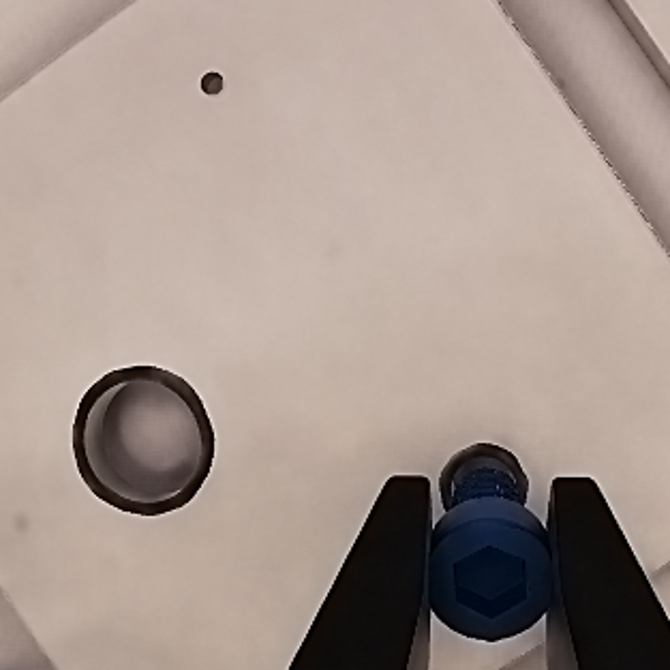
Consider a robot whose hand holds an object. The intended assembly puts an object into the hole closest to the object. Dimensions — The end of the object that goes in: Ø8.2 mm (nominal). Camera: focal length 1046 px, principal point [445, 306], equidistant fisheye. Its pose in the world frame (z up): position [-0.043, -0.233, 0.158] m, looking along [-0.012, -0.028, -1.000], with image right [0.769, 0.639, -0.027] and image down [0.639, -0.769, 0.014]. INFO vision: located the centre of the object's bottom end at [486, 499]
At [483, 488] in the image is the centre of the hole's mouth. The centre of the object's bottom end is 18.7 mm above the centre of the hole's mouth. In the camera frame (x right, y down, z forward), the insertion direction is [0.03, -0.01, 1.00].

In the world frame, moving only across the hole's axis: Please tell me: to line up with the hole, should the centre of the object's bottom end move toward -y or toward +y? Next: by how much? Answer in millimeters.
2 mm -y
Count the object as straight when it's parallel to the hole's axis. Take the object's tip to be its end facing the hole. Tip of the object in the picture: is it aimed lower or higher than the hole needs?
higher
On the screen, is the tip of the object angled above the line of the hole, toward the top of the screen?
Yes
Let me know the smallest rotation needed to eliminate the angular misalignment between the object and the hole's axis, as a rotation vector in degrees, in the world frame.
[-4, -4, 0]
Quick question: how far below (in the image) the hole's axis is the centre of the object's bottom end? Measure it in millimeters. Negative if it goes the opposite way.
-2
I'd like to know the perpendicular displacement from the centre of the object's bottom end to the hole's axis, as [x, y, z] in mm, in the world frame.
[1.3, -1.8, 0.0]
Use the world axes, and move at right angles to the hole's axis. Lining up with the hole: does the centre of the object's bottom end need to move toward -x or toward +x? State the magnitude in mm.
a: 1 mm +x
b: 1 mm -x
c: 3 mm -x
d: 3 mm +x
a
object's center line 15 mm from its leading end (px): [488, 539]
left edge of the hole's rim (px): [450, 488]
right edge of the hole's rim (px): [516, 488]
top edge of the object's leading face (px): [486, 466]
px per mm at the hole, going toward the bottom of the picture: 7.0
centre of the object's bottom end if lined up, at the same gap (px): [484, 517]
